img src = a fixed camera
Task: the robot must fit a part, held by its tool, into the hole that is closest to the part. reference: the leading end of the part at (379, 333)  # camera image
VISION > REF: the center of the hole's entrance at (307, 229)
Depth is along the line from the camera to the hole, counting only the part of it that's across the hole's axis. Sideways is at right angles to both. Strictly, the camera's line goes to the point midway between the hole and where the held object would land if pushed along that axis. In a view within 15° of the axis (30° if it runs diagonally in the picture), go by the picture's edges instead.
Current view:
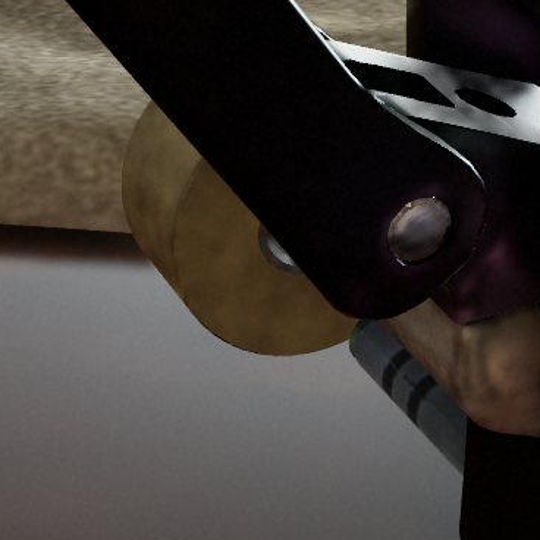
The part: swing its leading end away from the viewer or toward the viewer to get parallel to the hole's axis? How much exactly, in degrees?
5° away
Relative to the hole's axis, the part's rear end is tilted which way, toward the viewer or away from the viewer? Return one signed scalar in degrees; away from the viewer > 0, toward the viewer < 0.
5
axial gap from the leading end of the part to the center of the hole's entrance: 26.5 mm
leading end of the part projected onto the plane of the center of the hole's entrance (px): (289, 237)
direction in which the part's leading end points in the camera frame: [-0.42, -0.43, 0.80]
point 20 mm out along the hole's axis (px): (375, 300)
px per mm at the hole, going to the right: 8.6
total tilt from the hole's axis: 5°
